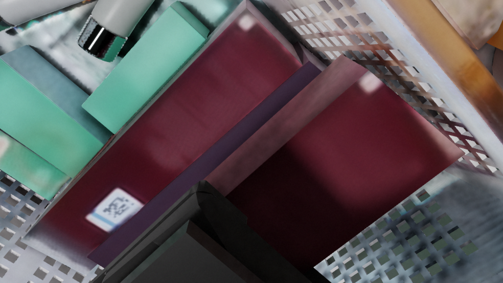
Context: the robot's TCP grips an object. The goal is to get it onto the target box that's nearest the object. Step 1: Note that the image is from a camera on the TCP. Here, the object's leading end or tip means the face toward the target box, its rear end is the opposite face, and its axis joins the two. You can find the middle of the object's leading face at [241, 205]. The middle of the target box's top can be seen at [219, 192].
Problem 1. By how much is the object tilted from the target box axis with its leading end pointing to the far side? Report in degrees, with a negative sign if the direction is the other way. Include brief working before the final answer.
If it were straight, the object would be seen about 36° from end-on
It's seen about 29° from end-on
Its rear end leans 36 - 29 = 7° to the near side, so its leading end points to the far side
=> 7

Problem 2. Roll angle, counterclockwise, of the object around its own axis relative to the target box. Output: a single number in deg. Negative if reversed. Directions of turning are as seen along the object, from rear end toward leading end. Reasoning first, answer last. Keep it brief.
Across its leading end, its midline runs from [208, 174] to [273, 234]
Matched to the target box, that would run from [208, 174] to [272, 234]
So it's rolled about 1° counterclockwise
=> 1

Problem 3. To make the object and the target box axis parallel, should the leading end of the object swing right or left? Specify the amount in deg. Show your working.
Leading end at [241, 205]
10 mm back along its center line: [240, 213]
If it were straight, that would be at [241, 215]
The difference has a component of 0.8 px left
At about 1.72 px/mm, that's 0.8 / 1.72 = 0.5 mm
Its rear end leans asin(0.5 / 10) = 3° that way, so its leading end points right
=> Left, 3 deg

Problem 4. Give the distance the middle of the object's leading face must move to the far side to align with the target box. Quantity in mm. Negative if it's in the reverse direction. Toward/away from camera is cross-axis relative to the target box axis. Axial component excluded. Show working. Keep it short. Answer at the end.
Leading end at [241, 205], target box at [219, 192]
Gap along the axis ≈ 25.5 mm
Pushed straight on, it lands at [242, 182]
Its miss has a component of 11.4 px to the near side
Scale that way ≈ 1.27 px/mm
Offset = 11.4 / 1.27 = 9.0 mm
=> 9.0
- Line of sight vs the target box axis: 34 deg
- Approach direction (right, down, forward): [-0.03, -0.43, 0.90]
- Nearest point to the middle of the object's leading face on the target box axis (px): [216, 216]
